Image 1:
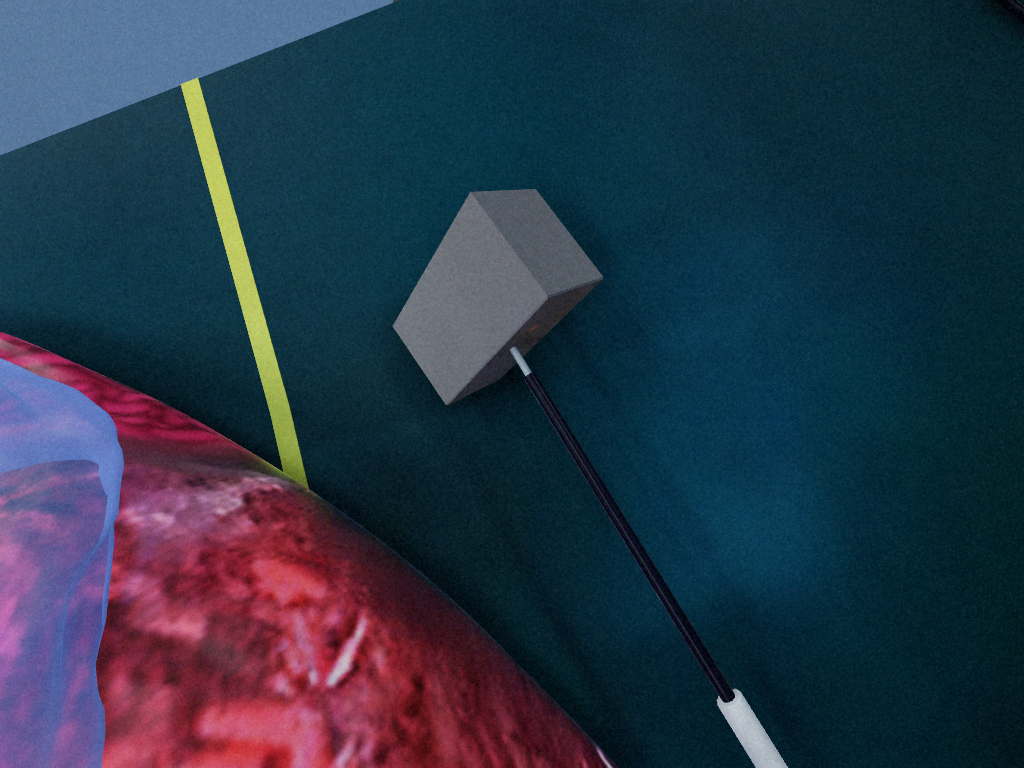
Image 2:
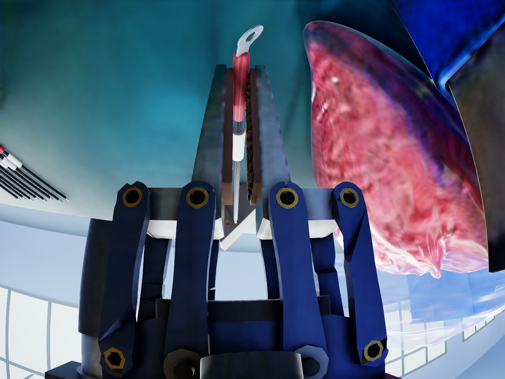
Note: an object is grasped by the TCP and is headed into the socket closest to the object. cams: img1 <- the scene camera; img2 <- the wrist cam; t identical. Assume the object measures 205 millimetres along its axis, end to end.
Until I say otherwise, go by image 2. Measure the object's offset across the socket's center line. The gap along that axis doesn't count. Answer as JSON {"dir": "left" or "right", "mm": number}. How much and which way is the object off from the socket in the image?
{"dir": "right", "mm": 8}
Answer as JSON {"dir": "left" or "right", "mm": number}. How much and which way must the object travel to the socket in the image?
{"dir": "left", "mm": 8}
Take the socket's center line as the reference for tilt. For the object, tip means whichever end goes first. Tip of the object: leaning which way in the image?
Left
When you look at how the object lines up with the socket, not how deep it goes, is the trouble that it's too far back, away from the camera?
No
